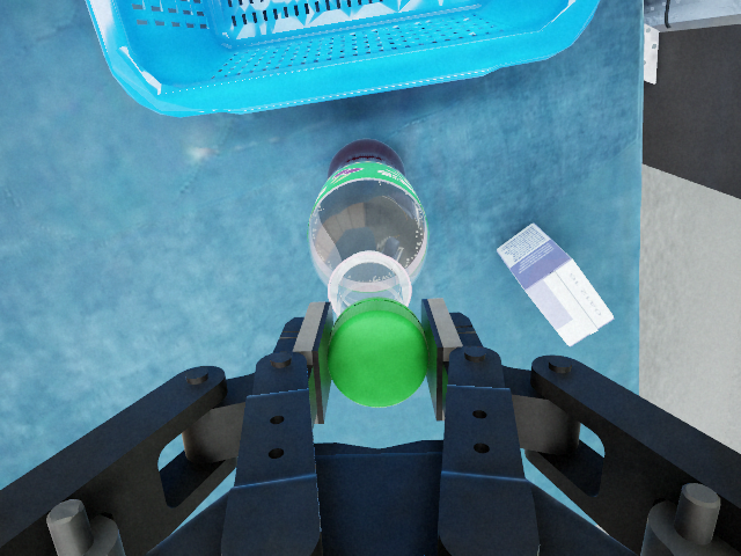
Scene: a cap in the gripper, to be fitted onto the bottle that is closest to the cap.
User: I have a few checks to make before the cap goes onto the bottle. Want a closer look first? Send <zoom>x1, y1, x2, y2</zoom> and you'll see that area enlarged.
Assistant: <zoom>300, 280, 450, 430</zoom>
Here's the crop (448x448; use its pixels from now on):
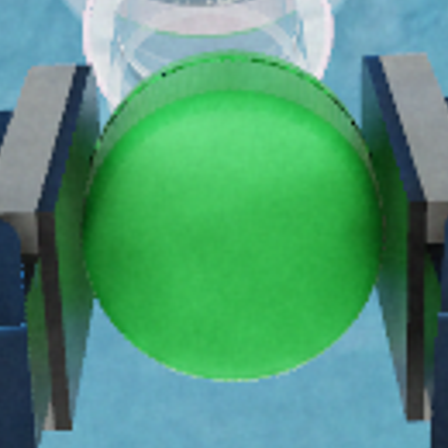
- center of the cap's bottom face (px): [230, 188]
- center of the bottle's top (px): [209, 95]
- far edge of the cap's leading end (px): [235, 322]
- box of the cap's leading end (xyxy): [90, 50, 372, 321]
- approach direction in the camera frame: [-0.01, -0.41, 0.91]
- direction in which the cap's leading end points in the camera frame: [0.00, -0.19, 0.98]
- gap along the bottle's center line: 21.4 mm
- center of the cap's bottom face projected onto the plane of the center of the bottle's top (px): [226, 93]
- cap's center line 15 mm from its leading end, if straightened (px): [234, 270]
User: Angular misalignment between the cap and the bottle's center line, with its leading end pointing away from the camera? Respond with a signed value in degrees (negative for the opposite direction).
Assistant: 13
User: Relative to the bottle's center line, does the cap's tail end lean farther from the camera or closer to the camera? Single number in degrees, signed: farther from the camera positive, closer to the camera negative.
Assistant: -13
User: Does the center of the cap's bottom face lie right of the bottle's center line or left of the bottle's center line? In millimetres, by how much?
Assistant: right, 2.1 mm
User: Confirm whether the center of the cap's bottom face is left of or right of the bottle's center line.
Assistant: right
